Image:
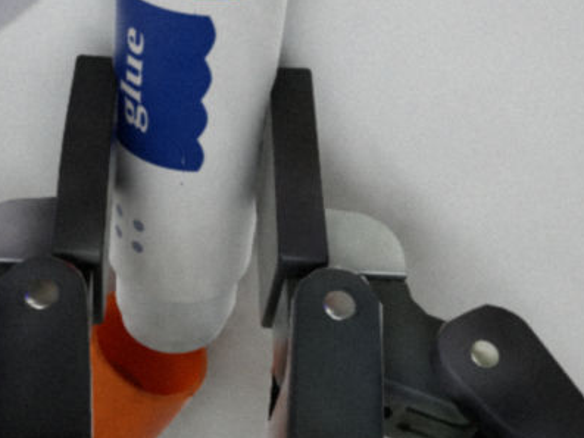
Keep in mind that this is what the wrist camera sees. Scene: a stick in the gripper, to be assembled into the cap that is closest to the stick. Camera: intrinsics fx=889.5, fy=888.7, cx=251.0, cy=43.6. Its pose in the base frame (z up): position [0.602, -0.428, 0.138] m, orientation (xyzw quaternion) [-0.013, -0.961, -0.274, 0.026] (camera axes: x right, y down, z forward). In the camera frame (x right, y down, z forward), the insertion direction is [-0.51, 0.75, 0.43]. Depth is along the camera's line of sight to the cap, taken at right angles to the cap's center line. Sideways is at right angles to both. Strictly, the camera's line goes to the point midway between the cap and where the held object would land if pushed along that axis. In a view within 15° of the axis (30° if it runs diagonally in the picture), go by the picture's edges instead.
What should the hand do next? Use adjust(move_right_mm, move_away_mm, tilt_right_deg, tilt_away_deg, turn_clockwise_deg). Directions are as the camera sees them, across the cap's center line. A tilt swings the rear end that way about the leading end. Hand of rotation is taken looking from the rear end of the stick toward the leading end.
adjust(0.0, 0.1, 22, 12, 0)
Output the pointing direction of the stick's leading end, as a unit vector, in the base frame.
[0.11, 0.99, -0.01]
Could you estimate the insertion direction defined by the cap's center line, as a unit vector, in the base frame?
[0.52, 0.86, 0.00]
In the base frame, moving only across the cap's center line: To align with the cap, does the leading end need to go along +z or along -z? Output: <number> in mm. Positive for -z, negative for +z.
0
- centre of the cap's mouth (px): (150, 341)
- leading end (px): (174, 309)
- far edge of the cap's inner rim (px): (175, 309)
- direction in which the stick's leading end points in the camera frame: [-0.10, 0.84, 0.53]
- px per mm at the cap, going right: 4.9
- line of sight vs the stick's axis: 41 deg
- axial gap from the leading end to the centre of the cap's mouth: 11 mm
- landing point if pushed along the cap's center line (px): (150, 342)
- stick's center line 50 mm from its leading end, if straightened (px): (307, 134)
